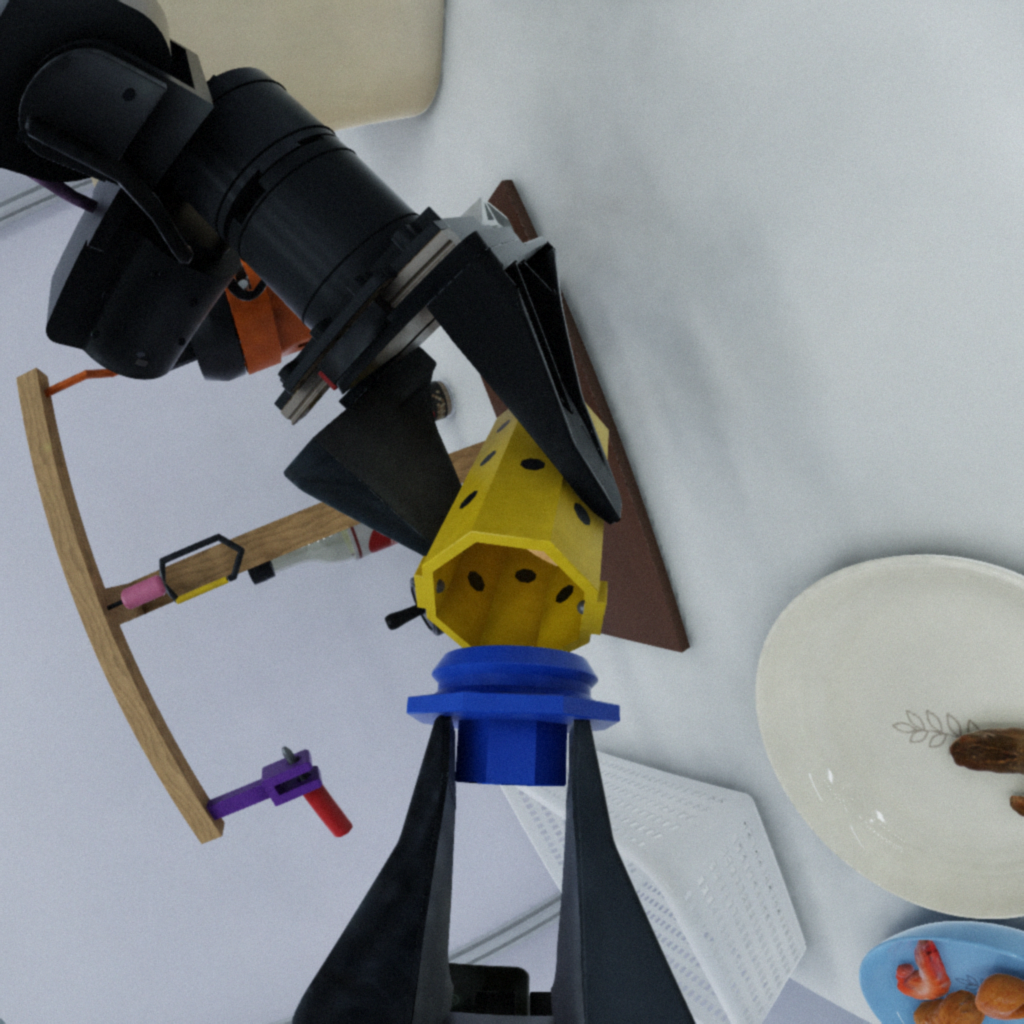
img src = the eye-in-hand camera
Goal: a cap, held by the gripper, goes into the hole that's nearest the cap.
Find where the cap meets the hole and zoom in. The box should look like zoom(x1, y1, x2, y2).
zoom(310, 470, 740, 900)
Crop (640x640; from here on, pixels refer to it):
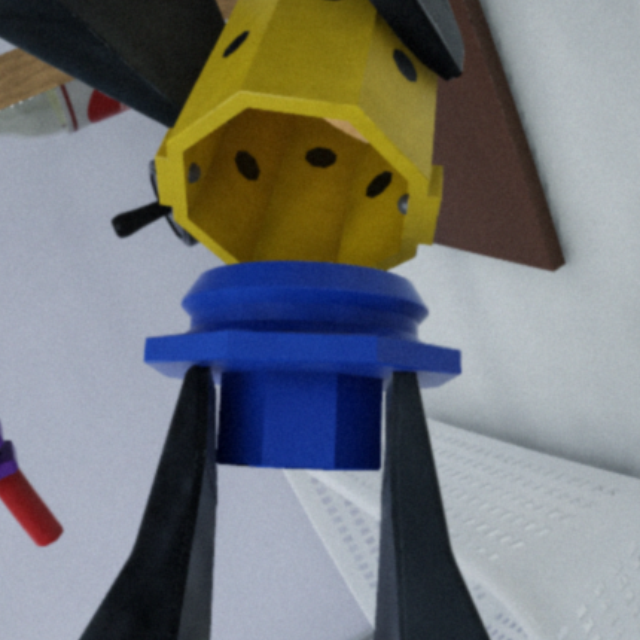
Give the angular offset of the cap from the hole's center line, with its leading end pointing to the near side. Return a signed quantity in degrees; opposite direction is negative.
27
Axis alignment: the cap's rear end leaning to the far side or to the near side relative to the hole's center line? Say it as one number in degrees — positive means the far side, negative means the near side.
27
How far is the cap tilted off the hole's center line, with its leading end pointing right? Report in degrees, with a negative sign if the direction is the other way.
-11
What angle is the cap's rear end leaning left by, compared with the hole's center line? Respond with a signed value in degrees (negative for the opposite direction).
-11
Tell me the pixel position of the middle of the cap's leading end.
(305, 287)
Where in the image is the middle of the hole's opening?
(294, 204)
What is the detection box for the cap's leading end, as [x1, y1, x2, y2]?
[193, 258, 419, 308]
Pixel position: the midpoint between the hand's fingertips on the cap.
(303, 401)
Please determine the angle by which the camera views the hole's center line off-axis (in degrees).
45°
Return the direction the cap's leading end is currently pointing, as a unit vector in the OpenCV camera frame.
[0.04, -0.88, 0.48]
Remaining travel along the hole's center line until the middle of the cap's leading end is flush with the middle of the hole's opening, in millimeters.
18.7 mm
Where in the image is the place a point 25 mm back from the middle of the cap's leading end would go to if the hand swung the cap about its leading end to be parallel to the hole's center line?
(274, 418)
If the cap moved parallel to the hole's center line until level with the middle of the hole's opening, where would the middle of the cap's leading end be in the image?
(324, 208)
